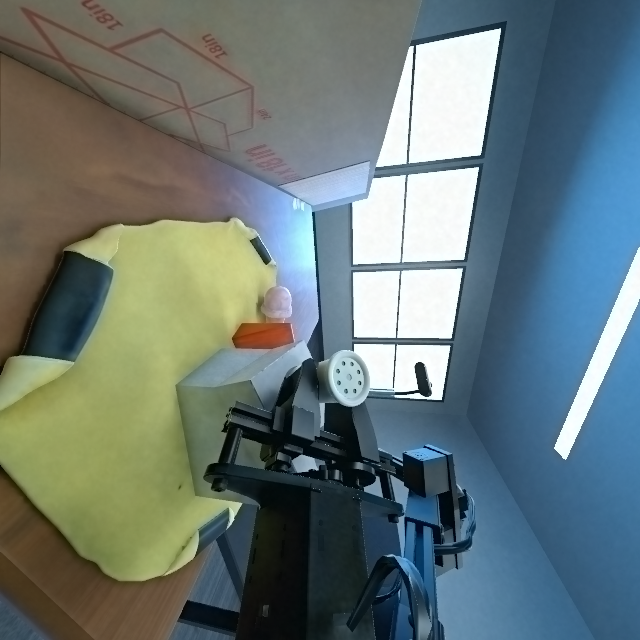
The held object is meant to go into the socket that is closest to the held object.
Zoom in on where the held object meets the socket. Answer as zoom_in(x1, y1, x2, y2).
zoom_in(260, 300, 400, 440)
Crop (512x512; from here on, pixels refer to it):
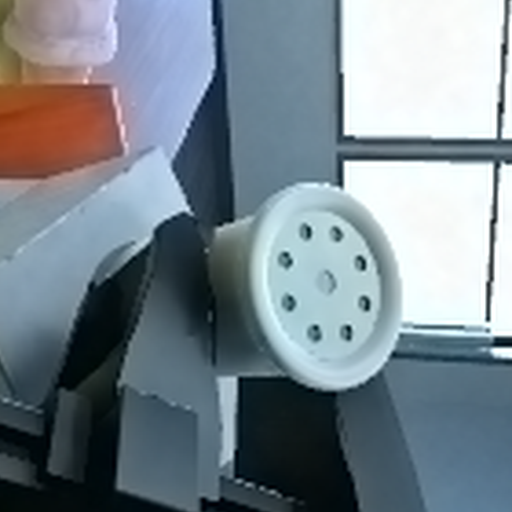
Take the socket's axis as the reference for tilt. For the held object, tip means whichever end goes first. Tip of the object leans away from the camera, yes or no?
Yes
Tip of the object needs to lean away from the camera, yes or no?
No
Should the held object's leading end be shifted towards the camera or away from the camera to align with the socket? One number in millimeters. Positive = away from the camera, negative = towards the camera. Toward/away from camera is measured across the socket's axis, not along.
0
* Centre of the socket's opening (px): x=143, y=326
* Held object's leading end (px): x=168, y=312
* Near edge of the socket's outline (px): x=82, y=336
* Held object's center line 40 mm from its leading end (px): x=292, y=288
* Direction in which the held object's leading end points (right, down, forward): [-0.54, 0.32, 0.78]
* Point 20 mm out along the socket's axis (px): x=222, y=315
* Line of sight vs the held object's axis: 30 degrees
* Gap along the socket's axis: 7 mm
